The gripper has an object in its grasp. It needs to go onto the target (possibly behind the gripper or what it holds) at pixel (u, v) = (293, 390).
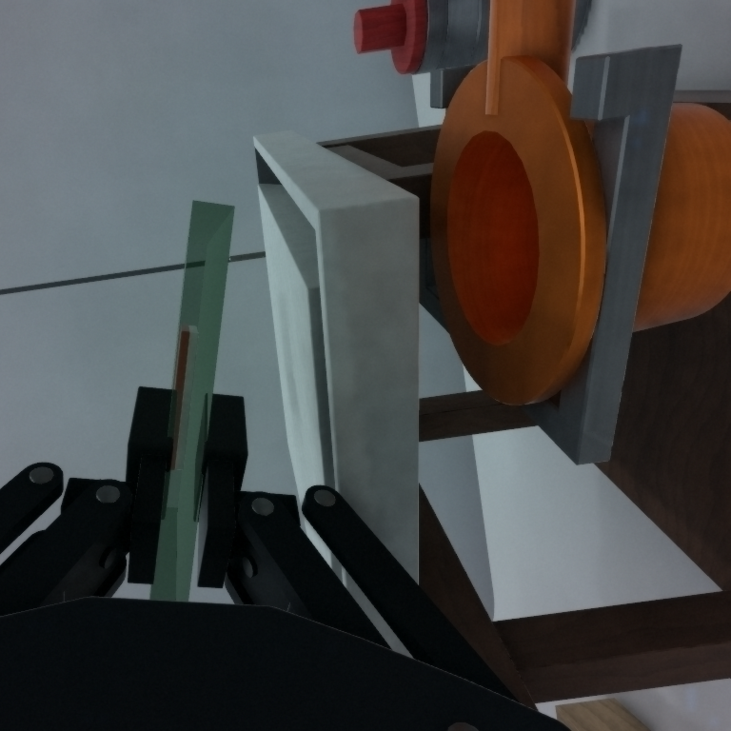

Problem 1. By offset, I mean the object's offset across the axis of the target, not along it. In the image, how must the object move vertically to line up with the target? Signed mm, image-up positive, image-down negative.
+3.0 mm

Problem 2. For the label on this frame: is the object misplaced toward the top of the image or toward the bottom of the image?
Bottom

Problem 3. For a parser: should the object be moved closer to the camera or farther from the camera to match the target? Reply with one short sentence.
It should be moved farther from the camera.

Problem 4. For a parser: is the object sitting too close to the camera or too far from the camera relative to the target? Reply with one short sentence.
It is too close to the camera.

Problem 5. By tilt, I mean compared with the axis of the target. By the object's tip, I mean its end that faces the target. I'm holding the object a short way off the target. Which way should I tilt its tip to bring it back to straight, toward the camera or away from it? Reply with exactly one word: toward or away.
toward

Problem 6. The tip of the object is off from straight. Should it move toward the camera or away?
toward

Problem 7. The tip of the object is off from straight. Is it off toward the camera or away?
away

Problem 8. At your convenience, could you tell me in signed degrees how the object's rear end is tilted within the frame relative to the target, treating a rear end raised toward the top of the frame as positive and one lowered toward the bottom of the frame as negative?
+13°
